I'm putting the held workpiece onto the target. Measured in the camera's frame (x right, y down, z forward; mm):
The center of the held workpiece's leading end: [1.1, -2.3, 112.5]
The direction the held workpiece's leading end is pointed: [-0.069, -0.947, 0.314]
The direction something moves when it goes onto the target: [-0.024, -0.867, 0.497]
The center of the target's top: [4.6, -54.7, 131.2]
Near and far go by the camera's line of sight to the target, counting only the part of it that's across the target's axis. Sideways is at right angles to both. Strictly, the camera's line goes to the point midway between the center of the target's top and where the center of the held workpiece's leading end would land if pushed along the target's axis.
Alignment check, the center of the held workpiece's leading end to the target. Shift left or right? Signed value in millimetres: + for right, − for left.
5.2
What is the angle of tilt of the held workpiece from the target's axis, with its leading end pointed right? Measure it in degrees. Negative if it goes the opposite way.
-2
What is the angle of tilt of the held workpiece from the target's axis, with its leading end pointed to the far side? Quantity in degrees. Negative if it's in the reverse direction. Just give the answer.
-12
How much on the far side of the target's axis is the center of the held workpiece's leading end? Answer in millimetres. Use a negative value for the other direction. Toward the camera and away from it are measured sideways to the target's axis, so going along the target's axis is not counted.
9.6
